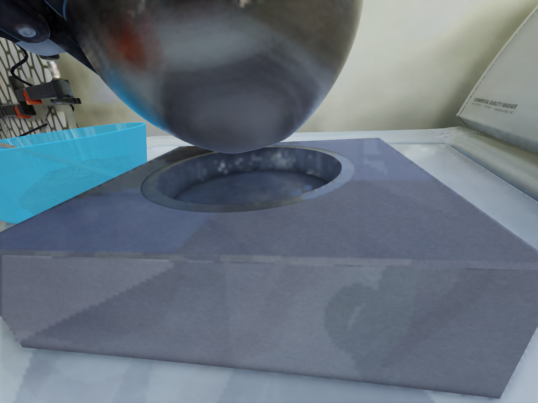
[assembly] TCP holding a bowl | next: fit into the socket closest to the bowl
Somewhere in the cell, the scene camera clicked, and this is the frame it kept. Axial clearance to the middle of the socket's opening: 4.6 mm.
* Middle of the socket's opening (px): (249, 166)
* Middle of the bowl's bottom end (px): (256, 144)
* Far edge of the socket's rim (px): (249, 148)
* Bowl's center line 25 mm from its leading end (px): (244, 95)
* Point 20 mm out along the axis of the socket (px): (244, 120)
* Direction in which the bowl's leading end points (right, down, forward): [0.23, 0.90, 0.37]
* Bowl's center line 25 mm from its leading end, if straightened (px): (251, 94)
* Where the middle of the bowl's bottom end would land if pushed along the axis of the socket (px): (257, 152)
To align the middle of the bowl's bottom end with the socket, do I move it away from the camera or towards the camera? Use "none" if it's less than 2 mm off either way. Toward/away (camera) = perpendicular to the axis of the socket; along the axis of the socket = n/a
Towards
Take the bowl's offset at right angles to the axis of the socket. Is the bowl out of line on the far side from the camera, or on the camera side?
On the far side from the camera, 26.9 mm.
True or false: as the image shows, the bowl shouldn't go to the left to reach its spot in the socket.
False
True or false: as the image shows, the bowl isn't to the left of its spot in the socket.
True
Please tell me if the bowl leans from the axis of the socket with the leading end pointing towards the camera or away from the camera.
Towards
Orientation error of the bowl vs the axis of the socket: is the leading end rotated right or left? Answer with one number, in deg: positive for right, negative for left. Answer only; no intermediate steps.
9
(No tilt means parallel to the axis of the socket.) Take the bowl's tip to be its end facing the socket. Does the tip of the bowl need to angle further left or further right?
Further left
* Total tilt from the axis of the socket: 9 deg
